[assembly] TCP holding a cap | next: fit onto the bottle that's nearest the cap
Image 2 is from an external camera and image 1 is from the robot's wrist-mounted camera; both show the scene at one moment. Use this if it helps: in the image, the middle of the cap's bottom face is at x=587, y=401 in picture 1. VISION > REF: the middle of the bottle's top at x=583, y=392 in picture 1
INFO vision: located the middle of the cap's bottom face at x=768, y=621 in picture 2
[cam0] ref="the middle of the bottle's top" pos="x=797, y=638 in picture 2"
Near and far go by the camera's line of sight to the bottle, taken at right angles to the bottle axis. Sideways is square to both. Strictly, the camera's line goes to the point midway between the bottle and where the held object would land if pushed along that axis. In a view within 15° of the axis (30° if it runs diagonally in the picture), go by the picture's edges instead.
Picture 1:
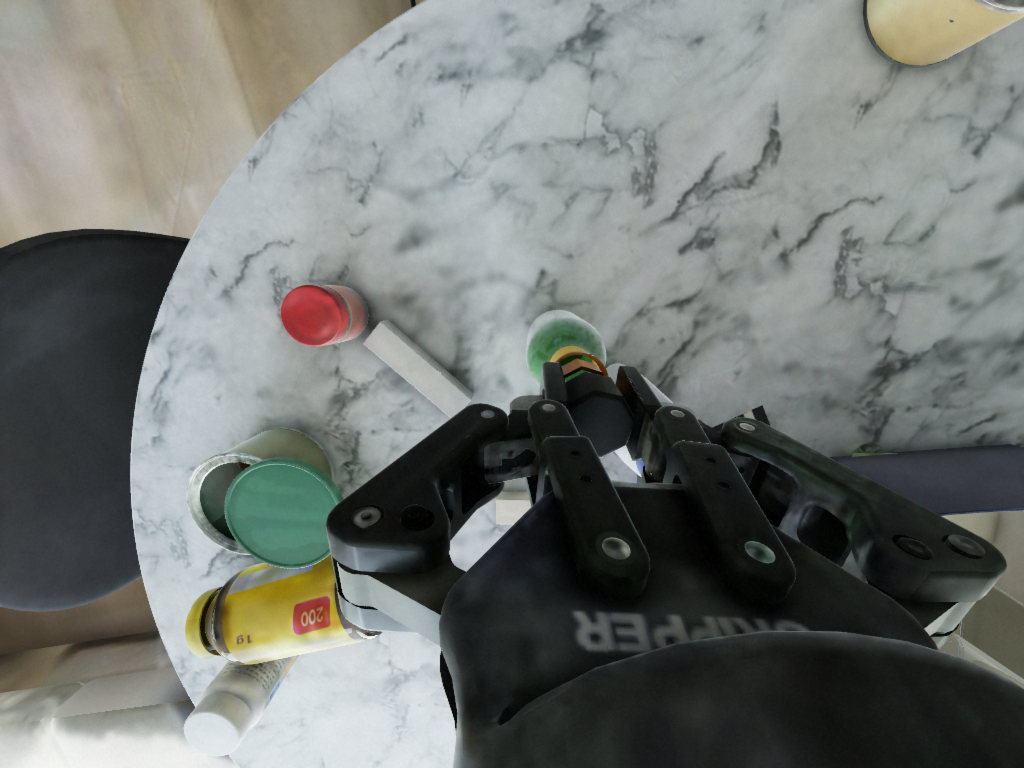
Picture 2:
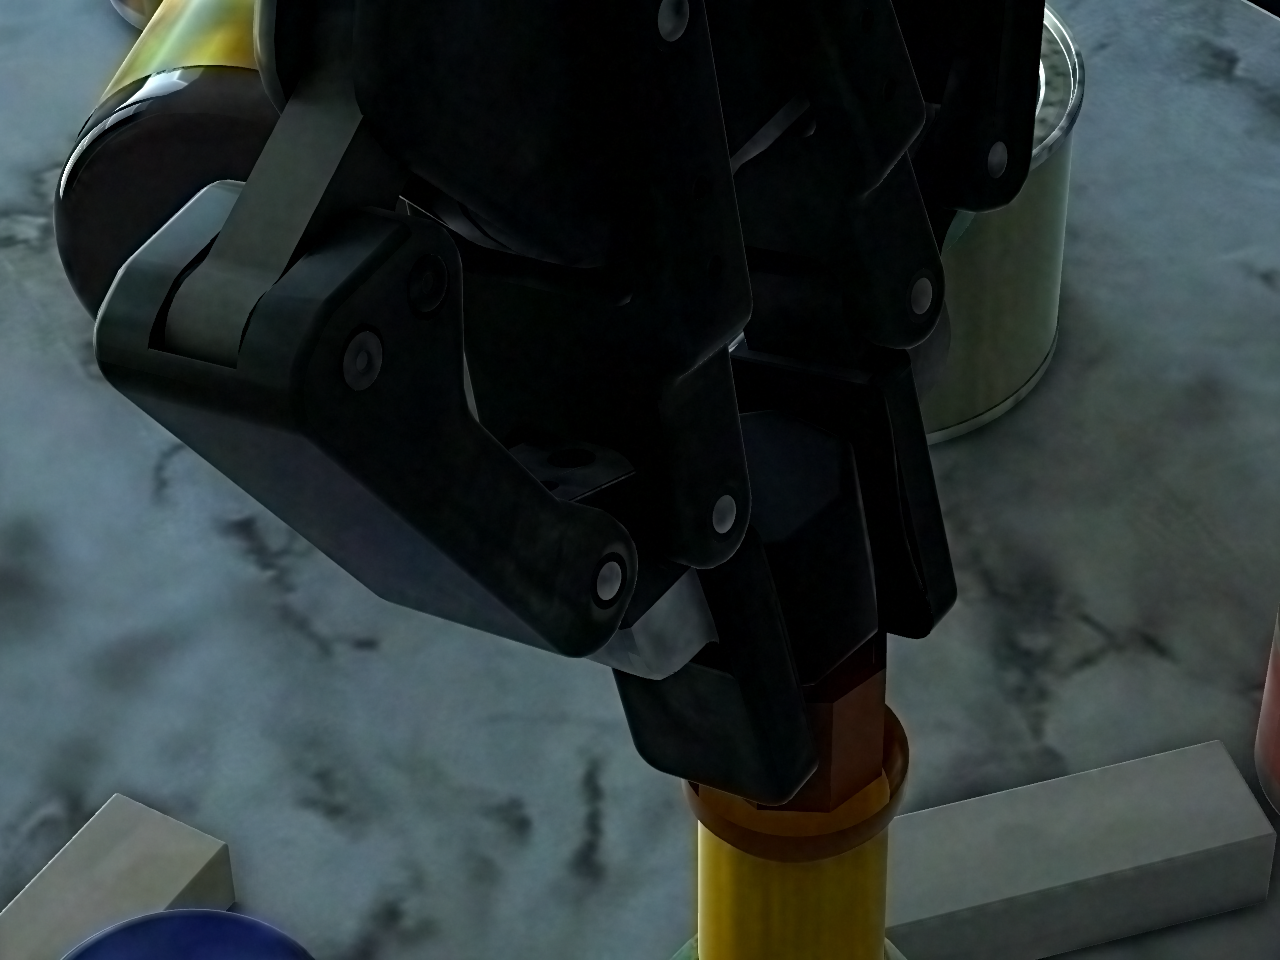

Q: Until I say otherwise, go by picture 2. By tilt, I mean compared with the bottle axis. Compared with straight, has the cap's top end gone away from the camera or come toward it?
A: Away
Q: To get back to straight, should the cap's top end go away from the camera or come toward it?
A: Toward
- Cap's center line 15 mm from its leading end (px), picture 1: x=594, y=418
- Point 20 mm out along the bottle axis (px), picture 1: x=590, y=406
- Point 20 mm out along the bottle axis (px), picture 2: x=799, y=509
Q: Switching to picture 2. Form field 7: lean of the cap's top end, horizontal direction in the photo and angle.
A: Left, 9.0°
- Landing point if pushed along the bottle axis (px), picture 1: x=586, y=400
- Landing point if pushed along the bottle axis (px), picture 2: x=768, y=635
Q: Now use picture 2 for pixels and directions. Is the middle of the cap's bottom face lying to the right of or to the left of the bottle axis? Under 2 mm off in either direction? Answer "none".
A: Left
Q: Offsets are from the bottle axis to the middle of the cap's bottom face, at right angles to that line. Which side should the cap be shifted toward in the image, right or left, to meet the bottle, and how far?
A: Right, 3.3 mm
